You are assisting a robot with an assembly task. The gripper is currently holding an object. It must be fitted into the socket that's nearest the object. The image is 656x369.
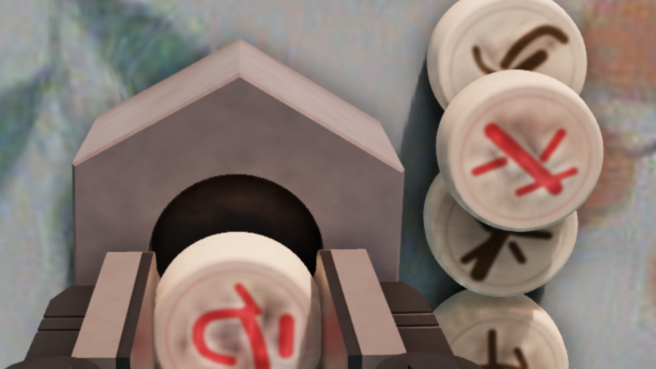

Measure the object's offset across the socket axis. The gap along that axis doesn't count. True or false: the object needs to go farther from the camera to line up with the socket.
False
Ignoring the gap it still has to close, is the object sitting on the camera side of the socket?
No
